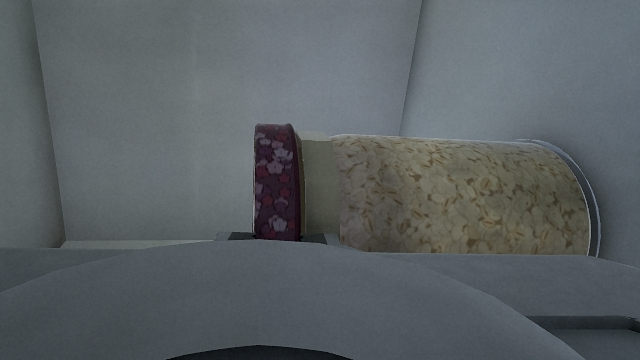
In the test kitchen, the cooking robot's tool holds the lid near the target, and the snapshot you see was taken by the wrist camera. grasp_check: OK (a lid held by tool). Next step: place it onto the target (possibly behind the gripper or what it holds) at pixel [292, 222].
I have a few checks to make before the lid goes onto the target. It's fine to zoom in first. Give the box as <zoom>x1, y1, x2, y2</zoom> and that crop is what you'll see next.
<zoom>130, 60, 430, 360</zoom>
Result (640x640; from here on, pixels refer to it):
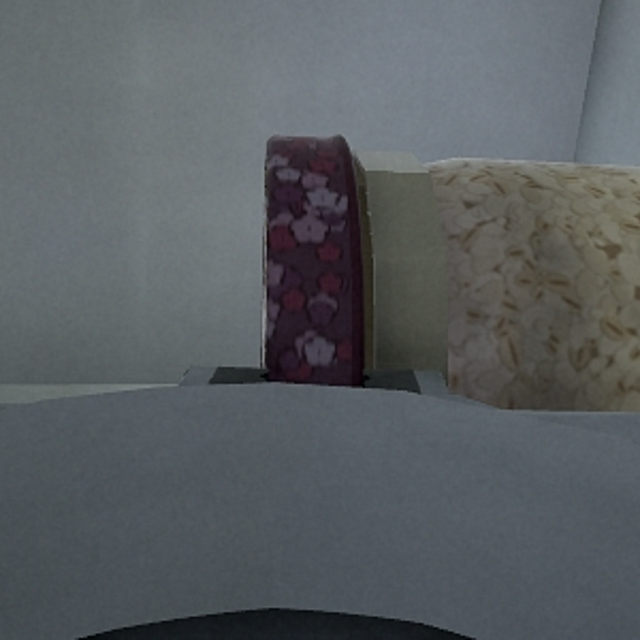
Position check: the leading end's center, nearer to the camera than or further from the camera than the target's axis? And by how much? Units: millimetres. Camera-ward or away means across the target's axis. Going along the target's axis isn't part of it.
Unclear from this view: somewhere between 11 mm nearer and 8 mm further. A closer look or another angle would help.
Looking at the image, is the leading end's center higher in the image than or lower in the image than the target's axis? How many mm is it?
lower, 1 mm
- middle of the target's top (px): (345, 346)
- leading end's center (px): (338, 348)
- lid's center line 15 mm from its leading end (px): (276, 348)
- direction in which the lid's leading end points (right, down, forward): [0.98, 0.02, 0.18]
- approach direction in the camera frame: [0.98, 0.03, 0.19]
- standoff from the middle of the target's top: 2 mm
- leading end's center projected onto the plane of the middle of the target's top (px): (345, 348)
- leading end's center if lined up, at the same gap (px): (338, 346)
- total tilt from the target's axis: 1°
